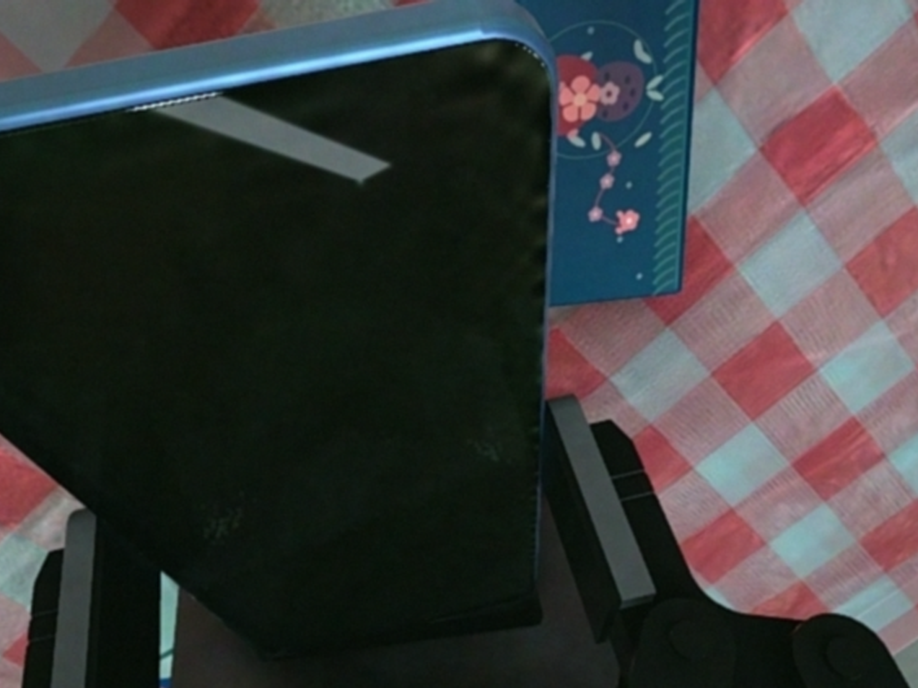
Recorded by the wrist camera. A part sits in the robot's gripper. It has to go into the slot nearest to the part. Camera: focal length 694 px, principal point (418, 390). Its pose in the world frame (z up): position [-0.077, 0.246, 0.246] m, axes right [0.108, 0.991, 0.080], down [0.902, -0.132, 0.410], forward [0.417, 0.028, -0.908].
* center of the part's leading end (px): (400, 616)
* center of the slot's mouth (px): (399, 622)
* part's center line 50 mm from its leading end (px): (367, 548)
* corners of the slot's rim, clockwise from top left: (256, 621), (536, 584), (545, 623), (255, 663)
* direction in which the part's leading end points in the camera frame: [0.12, 0.56, 0.82]
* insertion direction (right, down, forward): [0.06, 0.59, 0.81]
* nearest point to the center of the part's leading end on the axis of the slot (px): (397, 617)
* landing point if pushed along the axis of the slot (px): (401, 621)
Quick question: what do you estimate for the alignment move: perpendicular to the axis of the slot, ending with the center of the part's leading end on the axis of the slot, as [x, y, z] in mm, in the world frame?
[0.2, -0.7, 0.3]
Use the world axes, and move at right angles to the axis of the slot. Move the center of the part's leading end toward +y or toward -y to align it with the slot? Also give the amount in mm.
-y, 0.7 mm
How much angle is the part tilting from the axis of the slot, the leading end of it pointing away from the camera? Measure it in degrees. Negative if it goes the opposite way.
1
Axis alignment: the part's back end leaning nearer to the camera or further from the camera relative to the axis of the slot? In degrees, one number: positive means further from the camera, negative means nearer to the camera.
-1
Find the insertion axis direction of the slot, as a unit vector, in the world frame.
[0.87, 0.00, -0.49]
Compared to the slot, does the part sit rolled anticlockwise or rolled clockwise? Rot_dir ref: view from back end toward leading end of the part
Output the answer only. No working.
anticlockwise
